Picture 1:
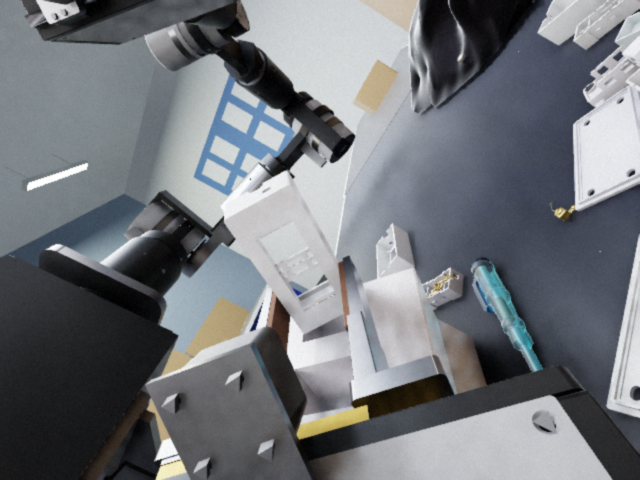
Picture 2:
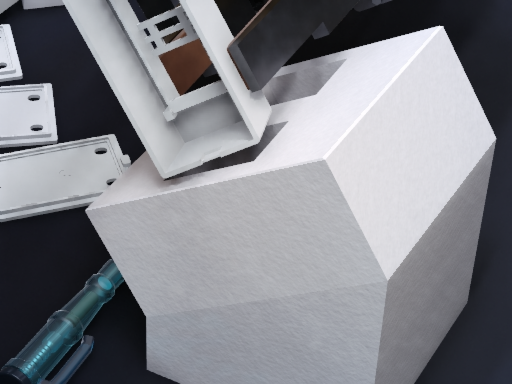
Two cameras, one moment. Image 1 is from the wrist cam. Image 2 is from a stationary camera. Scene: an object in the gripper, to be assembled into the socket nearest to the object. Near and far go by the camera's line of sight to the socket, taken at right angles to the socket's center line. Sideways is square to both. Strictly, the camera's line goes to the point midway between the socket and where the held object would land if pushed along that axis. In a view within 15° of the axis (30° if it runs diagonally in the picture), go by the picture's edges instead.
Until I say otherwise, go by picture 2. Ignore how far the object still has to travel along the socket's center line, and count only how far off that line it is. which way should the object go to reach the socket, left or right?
right

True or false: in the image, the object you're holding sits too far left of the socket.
True

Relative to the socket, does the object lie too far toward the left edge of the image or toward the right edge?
It lies too far toward the left edge.

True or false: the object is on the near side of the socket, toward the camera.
True

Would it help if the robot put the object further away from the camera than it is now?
Yes

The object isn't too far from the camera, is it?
No, it isn't.
